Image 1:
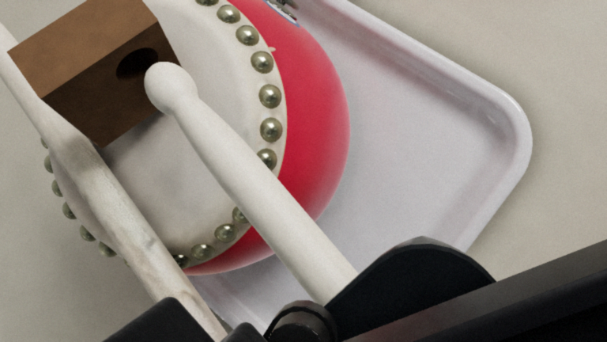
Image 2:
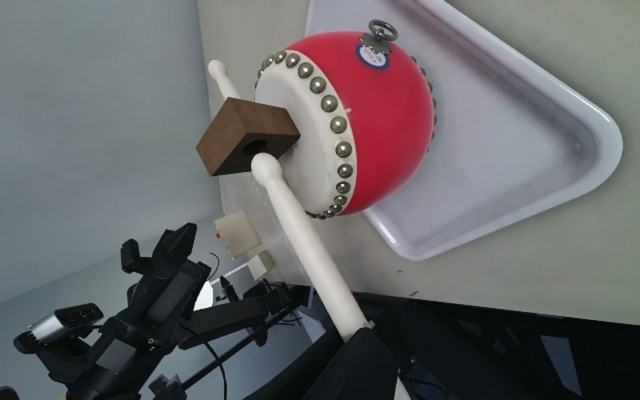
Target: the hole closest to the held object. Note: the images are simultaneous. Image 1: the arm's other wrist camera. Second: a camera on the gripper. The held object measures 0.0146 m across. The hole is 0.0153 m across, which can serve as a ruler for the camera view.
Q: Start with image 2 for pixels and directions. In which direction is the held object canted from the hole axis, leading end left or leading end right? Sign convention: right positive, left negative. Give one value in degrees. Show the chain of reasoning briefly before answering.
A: Leading end at [258, 154]
50 mm back along its center line: [304, 238]
If it were straight, that would be at [303, 238]
The difference has a component of 0.9 px right
At about 2.0 px/mm, that's 0.9 / 2.0 = 0.4 mm
Its back end leans asin(0.4 / 50) = 0° that way
=> 0
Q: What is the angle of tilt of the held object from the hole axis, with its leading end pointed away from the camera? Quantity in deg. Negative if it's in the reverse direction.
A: 1
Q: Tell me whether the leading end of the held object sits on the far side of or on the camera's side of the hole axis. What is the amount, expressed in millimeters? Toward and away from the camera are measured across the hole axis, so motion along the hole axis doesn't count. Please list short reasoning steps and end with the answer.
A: Image 2: leading end at [258, 154], hole at [254, 147]
Image 1: leading end at [153, 68], hole at [137, 65]
Let g be the gap along the axis, d the offset away from image 2's camera, and s the offset to the right in image 2
s ≈ -0.1 mm
In image 2 it looks 3.8 mm out along the axis: 0.91 g + 0.42 d = 3.8
In image 1 it looks 3.5 mm across the axis (right is positive): -0.71 d + 0.7 s = 3.5
Solving: g = 6.5 mm, d = -5.0 mm
=> 5.0 mm to the camera's side
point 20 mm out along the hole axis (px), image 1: [171, 109]
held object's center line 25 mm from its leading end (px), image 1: [199, 123]
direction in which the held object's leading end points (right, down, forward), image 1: [-0.64, -0.73, 0.24]
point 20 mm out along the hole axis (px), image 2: [271, 179]
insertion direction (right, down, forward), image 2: [-0.49, -0.87, 0.09]
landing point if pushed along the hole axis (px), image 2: [252, 144]
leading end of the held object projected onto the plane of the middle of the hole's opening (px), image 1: [142, 54]
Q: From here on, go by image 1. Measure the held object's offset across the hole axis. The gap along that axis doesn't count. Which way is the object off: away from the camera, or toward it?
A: toward
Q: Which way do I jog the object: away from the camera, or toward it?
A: away
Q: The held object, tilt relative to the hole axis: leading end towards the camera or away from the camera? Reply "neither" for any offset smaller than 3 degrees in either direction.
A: neither
